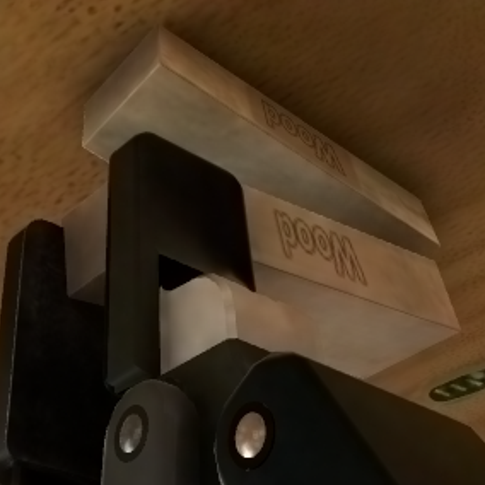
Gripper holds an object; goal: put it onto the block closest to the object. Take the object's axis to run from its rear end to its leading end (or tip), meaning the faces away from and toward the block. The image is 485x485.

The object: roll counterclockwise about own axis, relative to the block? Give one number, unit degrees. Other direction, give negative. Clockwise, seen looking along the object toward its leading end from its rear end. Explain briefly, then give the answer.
Across its leading end, its midline runs from (218, 269) to (310, 210)
Matched to the block, that would run from (218, 269) to (309, 209)
So it's rolled about 1° clockwise
=> -1
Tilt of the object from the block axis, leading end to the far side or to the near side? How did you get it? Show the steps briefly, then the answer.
Leading end at (262, 241)
10 mm back along its center line: (274, 291)
If it were straight, that would be at (270, 282)
The difference has a component of 12.5 px to the far side
At about 4.1 px/mm, that's 12.5 / 4.1 = 3.0 mm
Its rear end leans asin(3.0 / 10) = 17° that way, so its leading end points to the near side
=> Near side
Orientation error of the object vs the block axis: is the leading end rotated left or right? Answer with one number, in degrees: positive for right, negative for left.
-2
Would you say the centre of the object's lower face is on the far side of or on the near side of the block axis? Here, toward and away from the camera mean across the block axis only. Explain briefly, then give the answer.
Leading end at (262, 241), block at (268, 198)
Gap along the axis ≈ 13.9 mm
Pushed straight on, it lands at (253, 190)
Its miss has a component of 10.6 px to the near side
Scale that way ≈ 3.86 px/mm
Offset = 10.6 / 3.86 = 2.7 mm
=> Near side
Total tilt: 18°
